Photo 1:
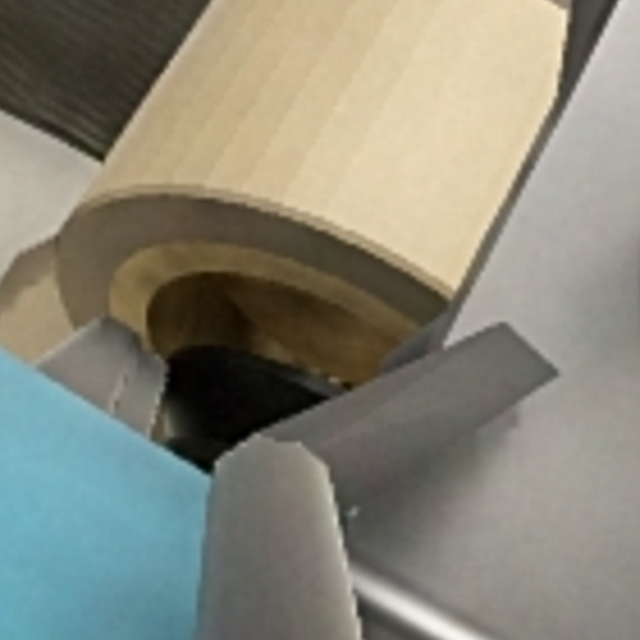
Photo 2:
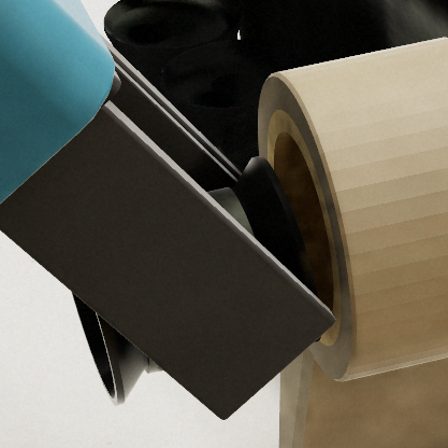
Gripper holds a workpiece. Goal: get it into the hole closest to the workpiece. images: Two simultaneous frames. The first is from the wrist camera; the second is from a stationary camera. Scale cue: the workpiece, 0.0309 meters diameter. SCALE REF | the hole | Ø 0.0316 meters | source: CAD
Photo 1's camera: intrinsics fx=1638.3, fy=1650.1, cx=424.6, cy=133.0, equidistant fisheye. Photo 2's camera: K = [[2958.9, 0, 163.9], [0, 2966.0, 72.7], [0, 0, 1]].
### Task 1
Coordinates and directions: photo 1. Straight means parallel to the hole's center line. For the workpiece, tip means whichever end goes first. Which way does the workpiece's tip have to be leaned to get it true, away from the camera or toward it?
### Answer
Away

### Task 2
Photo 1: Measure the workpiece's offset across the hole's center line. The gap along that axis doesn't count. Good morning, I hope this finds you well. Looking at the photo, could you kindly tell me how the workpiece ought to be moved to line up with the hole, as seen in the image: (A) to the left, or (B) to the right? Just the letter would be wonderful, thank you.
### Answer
A

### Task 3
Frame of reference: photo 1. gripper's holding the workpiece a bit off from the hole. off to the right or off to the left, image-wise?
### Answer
to the right

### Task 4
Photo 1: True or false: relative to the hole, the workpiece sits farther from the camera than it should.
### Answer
True

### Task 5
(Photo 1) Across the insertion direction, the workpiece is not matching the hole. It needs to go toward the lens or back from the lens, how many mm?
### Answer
Toward the lens, 1.5 mm.
